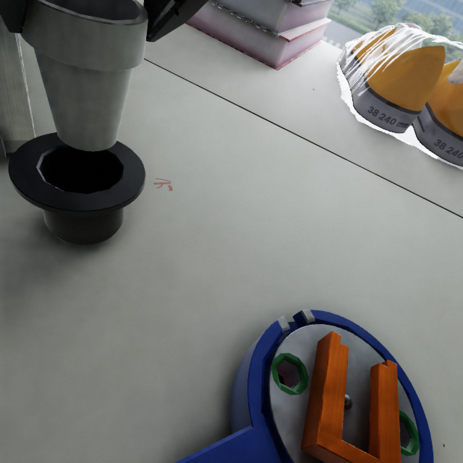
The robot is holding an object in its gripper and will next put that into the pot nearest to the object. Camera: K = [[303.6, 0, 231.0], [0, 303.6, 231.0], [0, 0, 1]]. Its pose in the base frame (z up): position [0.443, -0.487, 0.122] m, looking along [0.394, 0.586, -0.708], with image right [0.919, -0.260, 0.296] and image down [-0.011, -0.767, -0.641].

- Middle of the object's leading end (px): (88, 134)
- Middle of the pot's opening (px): (82, 166)
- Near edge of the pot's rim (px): (83, 192)
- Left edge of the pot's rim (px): (38, 165)
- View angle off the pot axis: 51°
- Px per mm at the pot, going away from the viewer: 1.6
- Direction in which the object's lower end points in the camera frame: [-0.32, 0.63, 0.71]
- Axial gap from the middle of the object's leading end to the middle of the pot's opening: 1.63 cm
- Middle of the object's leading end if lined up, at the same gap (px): (80, 131)
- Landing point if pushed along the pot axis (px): (89, 169)
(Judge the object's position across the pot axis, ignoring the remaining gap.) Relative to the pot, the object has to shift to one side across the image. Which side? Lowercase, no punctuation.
left
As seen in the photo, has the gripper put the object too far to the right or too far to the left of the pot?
It has put it too far to the right.
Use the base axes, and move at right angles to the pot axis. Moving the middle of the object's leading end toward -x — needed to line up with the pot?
Yes
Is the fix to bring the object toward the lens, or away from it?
Away from the lens, 1.4 mm.
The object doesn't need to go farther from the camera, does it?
Yes, it does.
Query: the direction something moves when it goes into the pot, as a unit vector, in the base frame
[0.00, 0.00, -1.00]
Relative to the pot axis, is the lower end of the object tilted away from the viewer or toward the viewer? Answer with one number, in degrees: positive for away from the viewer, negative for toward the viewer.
1
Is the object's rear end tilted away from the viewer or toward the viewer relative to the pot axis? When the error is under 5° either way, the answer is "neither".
neither
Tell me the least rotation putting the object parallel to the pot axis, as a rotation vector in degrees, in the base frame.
[-1, -1, 0]
